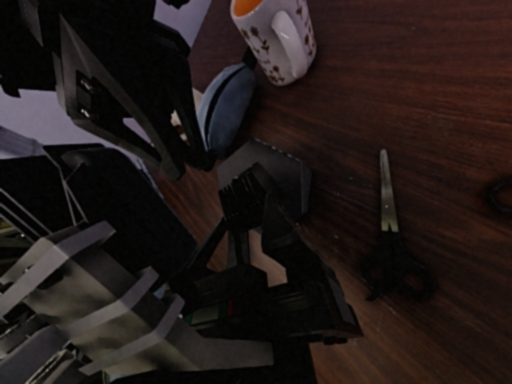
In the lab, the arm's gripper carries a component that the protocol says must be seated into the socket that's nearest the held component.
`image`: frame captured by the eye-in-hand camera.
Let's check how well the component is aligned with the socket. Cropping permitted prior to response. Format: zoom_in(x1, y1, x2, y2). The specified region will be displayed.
zoom_in(170, 120, 300, 250)
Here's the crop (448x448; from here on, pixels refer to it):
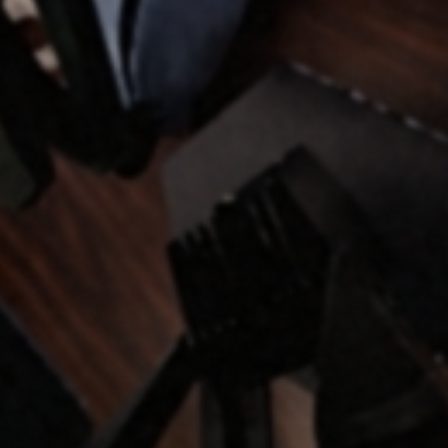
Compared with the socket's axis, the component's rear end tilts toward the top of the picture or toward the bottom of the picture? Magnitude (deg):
Down, 2°
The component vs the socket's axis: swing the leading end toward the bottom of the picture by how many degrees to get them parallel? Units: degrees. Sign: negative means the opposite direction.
2
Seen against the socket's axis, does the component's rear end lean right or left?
Right
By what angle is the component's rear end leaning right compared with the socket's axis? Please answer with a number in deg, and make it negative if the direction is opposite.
7
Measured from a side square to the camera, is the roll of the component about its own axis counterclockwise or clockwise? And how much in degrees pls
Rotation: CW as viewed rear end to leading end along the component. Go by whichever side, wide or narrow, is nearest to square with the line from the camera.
Clockwise, 25°
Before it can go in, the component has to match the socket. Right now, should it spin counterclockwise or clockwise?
counterclockwise
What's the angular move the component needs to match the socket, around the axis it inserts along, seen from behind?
3 degrees counterclockwise
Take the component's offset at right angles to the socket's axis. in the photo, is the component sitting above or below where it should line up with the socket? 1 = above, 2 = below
2
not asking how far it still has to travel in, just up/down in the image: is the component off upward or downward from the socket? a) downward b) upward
a
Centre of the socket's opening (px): (298, 242)
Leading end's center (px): (270, 284)
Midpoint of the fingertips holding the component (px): (276, 301)
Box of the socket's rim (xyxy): [204, 134, 403, 336]
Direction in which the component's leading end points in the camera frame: [0.21, -0.31, 0.93]
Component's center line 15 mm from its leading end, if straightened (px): (250, 302)
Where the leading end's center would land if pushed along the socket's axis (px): (308, 250)
